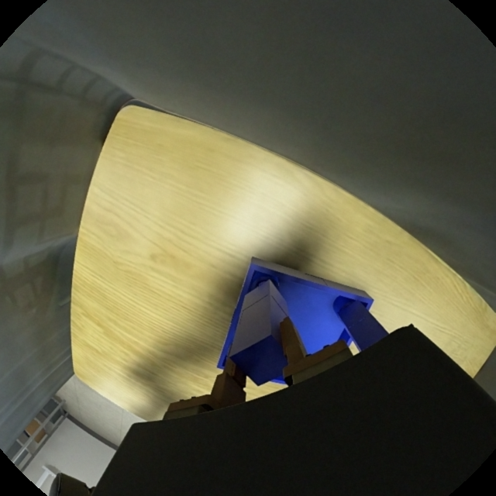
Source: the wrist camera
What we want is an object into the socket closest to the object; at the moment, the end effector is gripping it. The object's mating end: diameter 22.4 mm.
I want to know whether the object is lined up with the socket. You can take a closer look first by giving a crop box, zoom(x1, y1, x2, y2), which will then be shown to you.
zoom(210, 260, 310, 360)
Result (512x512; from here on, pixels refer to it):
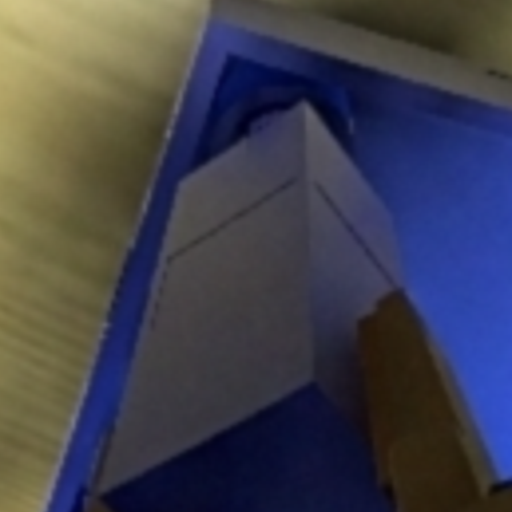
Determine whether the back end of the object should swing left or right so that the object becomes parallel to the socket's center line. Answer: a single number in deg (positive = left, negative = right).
-0.7
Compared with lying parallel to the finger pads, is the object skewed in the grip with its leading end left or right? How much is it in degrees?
Right, 0.4°
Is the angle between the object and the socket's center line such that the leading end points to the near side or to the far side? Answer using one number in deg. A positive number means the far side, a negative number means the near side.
+2.1
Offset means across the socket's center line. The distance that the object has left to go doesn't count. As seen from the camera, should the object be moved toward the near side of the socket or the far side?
far
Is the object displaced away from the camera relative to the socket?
No
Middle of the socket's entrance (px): (282, 153)
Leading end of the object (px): (285, 154)
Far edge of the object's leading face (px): (286, 197)
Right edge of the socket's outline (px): (339, 152)
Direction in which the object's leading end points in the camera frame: [0.08, -0.17, 0.98]
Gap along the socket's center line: 4.7 mm
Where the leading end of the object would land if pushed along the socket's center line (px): (285, 145)
